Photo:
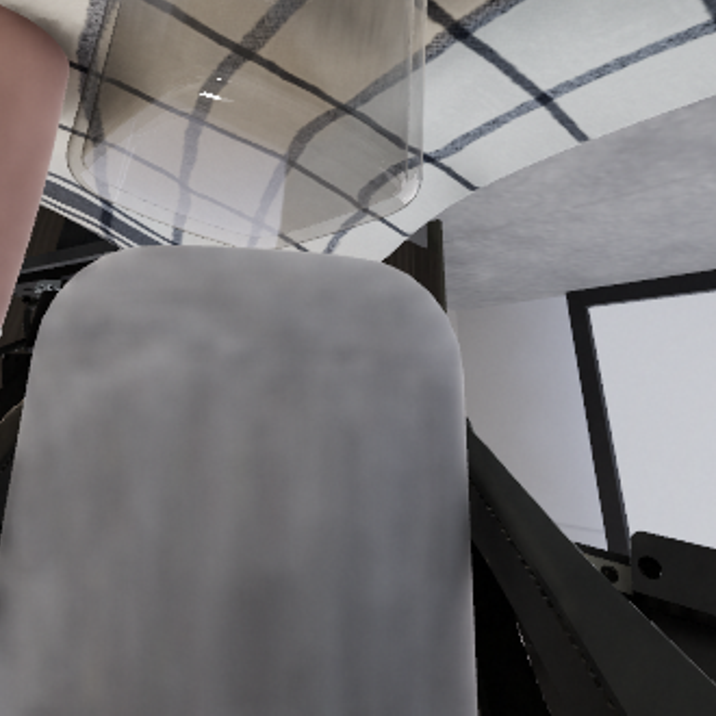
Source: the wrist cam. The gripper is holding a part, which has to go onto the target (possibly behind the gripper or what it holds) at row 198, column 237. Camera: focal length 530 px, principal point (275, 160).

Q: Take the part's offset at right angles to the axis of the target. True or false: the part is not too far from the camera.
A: True
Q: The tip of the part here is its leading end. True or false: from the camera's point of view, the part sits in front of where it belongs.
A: True
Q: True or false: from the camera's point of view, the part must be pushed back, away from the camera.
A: True
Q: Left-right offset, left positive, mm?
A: -5 mm
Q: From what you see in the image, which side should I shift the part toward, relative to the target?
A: The left
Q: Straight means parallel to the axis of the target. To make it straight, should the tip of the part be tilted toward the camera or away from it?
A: The tip should be tilted 16° away from the camera.
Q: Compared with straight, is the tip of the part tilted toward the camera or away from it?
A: The tip is tilted 16° toward the camera.
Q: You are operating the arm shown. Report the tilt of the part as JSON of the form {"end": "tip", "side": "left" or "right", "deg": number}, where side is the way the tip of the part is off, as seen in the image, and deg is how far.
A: {"end": "tip", "side": "left", "deg": 4}
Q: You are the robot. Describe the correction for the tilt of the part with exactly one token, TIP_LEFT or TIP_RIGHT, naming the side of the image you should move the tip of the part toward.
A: TIP_RIGHT
